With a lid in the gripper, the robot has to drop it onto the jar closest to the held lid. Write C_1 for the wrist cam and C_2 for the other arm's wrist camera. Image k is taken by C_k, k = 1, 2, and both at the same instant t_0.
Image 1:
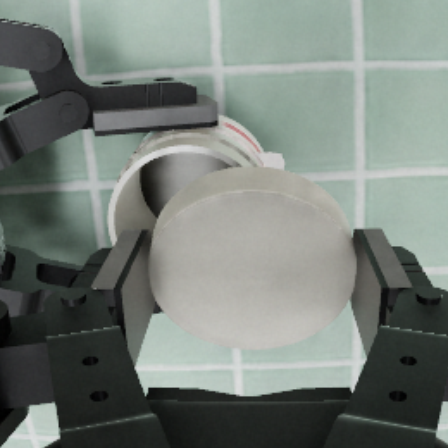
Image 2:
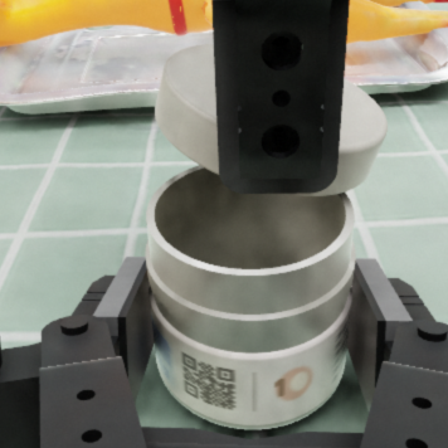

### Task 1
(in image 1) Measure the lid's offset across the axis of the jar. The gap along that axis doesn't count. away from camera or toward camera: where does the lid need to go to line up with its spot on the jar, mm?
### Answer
toward camera, 1.1 mm
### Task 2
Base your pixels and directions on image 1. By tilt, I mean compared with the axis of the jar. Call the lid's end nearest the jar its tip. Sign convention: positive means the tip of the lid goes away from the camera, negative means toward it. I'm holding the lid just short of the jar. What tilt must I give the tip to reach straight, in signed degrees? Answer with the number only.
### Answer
15
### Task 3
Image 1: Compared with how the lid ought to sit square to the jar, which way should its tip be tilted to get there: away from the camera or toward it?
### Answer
Away from the camera
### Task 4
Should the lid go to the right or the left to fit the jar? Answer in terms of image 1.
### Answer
It should go to the left.
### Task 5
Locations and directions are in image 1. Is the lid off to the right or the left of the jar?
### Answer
It's off to the right.
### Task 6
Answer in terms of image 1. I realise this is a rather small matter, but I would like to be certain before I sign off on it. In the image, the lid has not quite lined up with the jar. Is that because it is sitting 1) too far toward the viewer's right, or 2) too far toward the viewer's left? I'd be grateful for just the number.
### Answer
1
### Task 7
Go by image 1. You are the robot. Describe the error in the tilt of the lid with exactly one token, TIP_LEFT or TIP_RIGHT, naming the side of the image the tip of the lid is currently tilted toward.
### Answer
TIP_LEFT
